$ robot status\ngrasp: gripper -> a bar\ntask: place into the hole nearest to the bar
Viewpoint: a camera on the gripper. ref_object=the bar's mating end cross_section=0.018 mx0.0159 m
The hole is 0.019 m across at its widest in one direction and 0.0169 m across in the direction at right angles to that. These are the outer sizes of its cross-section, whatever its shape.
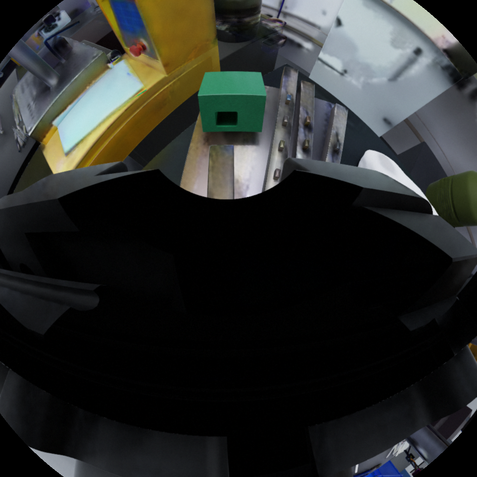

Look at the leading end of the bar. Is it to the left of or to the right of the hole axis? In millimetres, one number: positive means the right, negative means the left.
-1.7

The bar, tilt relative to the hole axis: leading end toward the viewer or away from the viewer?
Toward

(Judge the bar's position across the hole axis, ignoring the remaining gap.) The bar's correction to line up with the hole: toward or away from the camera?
Toward

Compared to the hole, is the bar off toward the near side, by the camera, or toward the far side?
Toward the far side, 5.3 mm.

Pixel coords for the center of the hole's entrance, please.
(226, 119)

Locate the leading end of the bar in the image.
(222, 150)

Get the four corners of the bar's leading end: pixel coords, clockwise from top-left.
(209, 144), (234, 144), (233, 155), (211, 156)

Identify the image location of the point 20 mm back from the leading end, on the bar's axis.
(221, 172)

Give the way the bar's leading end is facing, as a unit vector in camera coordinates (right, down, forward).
[-0.01, -0.98, 0.18]

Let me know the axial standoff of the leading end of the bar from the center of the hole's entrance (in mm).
34.8 mm

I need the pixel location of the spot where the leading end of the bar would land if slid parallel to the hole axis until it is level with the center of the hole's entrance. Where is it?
(224, 124)
